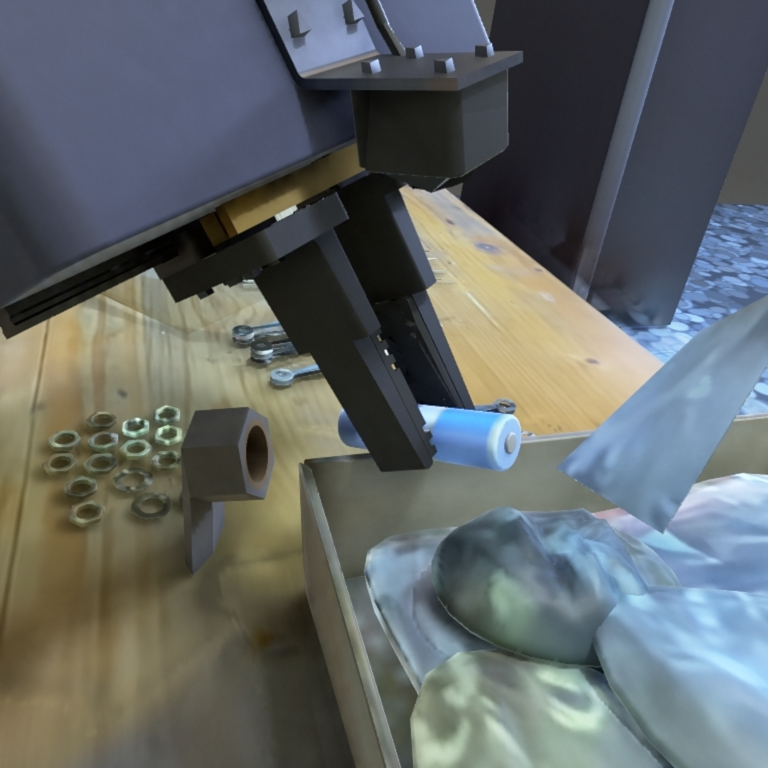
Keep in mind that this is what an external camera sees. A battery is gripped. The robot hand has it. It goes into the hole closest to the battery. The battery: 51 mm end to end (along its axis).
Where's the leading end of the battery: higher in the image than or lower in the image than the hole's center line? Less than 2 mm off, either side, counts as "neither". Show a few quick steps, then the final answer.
Leading end at (352, 422), hole at (257, 453)
Gap along the axis ≈ 30.1 mm
Pushed straight in, it lands at (254, 428)
Its miss has a component of 25.3 px toward the top of the picture
Scale that way ≈ 3.35 px/mm
Offset = 25.3 / 3.35 = 7.6 mm
Answer: higher
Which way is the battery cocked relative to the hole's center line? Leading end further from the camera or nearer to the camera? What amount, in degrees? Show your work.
If it were straight, the battery would be seen about 76° from end-on
It's seen about 51° from end-on
Its back end leans 76 - 51 = 25° nearer to the camera, so its leading end points further from the camera
Answer: further, 25°
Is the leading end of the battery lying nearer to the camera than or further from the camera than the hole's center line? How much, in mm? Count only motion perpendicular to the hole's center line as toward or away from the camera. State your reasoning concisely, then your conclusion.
Leading end at (352, 422), hole at (257, 453)
Gap along the axis ≈ 30.1 mm
Pushed straight in, it lands at (254, 428)
Its miss has a component of 1.2 px nearer to the camera
Scale that way ≈ 1.25 px/mm
Offset = 1.2 / 1.25 = 1.0 mm
Answer: nearer, 1.0 mm
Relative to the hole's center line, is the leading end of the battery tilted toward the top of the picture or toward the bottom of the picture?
up
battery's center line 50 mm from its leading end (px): (508, 444)
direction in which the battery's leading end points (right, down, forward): [-0.80, -0.08, 0.60]
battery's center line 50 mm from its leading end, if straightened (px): (527, 410)
